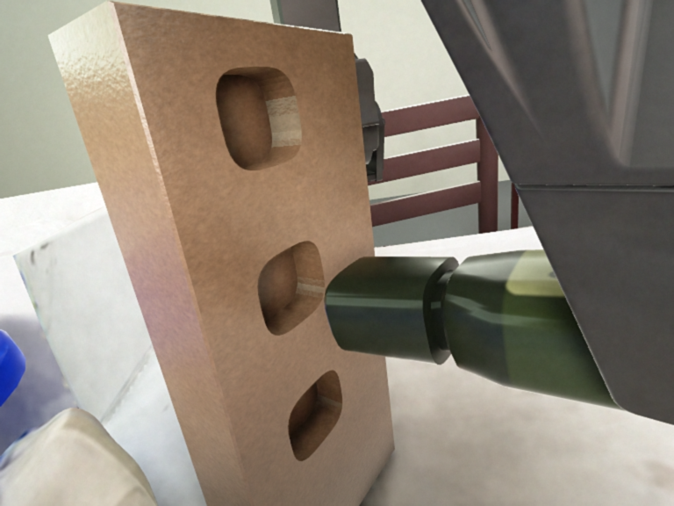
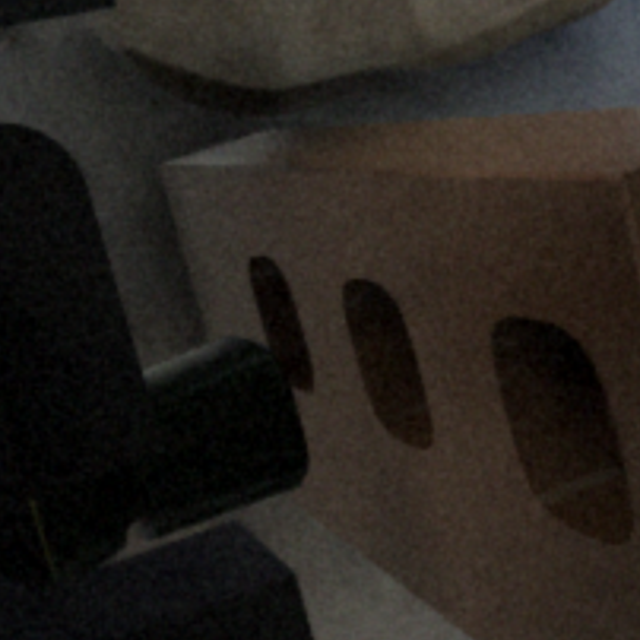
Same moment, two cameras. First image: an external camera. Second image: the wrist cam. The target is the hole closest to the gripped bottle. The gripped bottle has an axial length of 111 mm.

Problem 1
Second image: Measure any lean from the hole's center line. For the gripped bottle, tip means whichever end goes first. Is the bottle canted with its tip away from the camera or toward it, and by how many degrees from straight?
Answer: Tip away from the camera, 7°
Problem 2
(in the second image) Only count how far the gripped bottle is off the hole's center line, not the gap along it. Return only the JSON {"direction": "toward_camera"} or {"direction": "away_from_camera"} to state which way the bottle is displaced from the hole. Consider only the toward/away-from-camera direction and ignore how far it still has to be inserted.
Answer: {"direction": "away_from_camera"}
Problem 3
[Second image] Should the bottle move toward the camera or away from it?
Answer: toward
